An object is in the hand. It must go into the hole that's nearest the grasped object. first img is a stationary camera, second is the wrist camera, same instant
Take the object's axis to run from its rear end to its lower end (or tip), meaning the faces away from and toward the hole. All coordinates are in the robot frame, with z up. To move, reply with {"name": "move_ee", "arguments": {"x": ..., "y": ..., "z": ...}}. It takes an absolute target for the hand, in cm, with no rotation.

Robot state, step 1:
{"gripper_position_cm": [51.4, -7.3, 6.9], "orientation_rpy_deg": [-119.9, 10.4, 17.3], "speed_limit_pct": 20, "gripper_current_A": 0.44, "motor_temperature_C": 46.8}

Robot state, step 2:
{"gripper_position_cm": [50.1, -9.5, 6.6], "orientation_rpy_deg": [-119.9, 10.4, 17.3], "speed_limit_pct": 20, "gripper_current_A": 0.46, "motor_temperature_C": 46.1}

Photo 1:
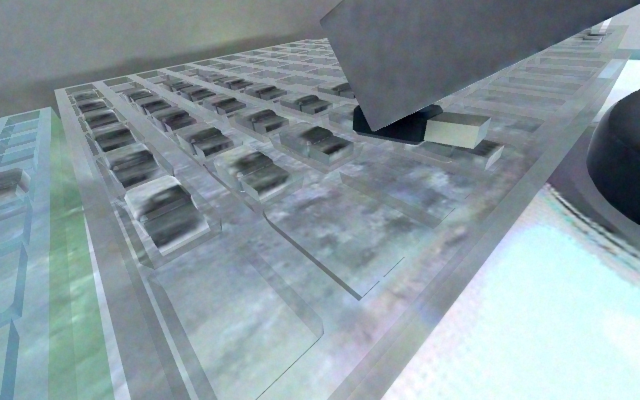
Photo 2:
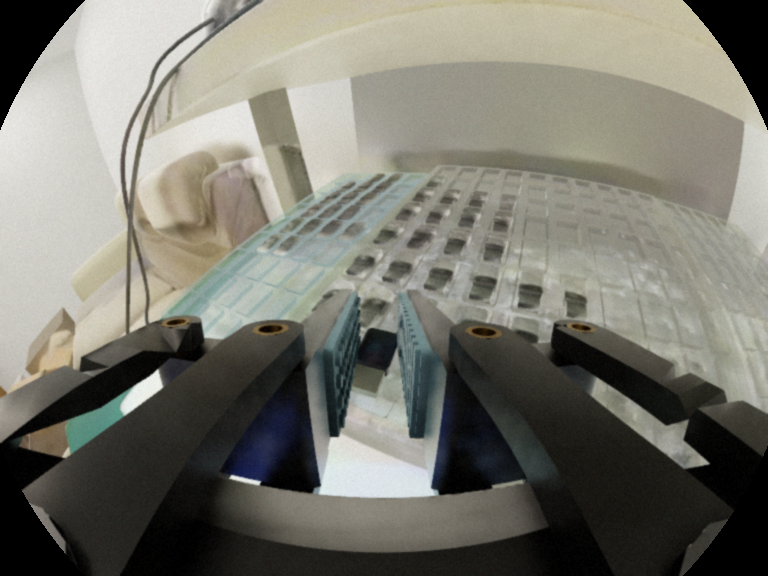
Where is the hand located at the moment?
[50.1, -9.5, 6.6]

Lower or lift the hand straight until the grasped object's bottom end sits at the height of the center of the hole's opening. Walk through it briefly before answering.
Now at [50.1, -9.5, 6.6]
Move by [0.0, 0.0, -1.3]
x: 50.1 + 0.0 = 50.1
y: -9.5 + 0.0 = -9.5
z: 6.6 - 1.3 = 5.3
Answer: {"name": "move_ee", "arguments": {"x": 50.1, "y": -9.5, "z": 5.3}}

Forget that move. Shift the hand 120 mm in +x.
{"name": "move_ee", "arguments": {"x": 62.1, "y": -9.5, "z": 6.6}}

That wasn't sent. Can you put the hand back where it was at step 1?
{"name": "move_ee", "arguments": {"x": 51.4, "y": -7.3, "z": 6.9}}
